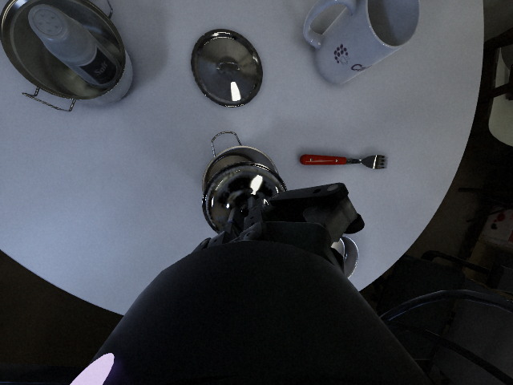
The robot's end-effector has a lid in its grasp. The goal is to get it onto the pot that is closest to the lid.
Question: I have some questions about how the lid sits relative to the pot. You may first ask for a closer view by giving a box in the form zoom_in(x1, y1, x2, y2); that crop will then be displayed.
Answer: zoom_in(150, 110, 350, 310)
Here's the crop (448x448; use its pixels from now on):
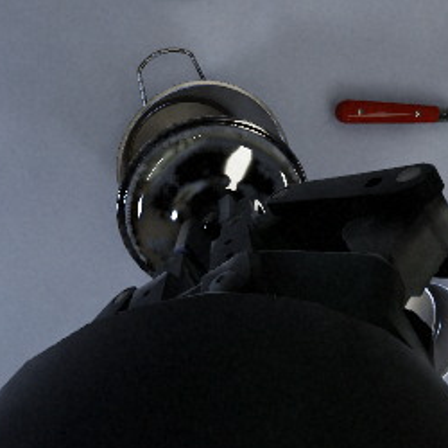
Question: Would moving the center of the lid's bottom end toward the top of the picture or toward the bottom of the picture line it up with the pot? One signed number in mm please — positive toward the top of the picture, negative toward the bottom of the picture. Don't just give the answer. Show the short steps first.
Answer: Leading end at [216, 212], pot at [209, 171]
Gap along the axis ≈ 19.1 mm
Pushed straight on, it lands at [208, 205]
Its miss has a component of 34.0 px toward the bottom of the picture
Scale that way ≈ 1.85 px/mm
Offset = 34.0 / 1.85 = 18.4 mm
Answer: 18.4
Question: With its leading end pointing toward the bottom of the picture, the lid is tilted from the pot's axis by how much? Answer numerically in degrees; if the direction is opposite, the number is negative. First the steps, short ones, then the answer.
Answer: Leading end at [216, 212]
10 mm back along its center line: [217, 221]
If it were straight, that would be at [220, 217]
The difference has a component of 3.9 px toward the bottom of the picture
At about 2.09 px/mm, that's 3.9 / 2.09 = 1.9 mm
Its back end leans asin(1.9 / 10) = 11° that way, so its leading end points toward the top of the picture
Answer: -11
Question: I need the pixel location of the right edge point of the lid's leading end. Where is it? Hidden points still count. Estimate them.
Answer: [309, 212]
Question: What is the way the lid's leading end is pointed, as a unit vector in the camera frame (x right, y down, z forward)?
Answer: [-0.12, -0.32, 0.94]
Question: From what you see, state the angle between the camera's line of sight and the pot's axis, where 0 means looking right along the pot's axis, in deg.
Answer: 13
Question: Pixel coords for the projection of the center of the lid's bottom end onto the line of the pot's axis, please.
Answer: [216, 175]
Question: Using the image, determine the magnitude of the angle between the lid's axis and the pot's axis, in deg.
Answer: 14
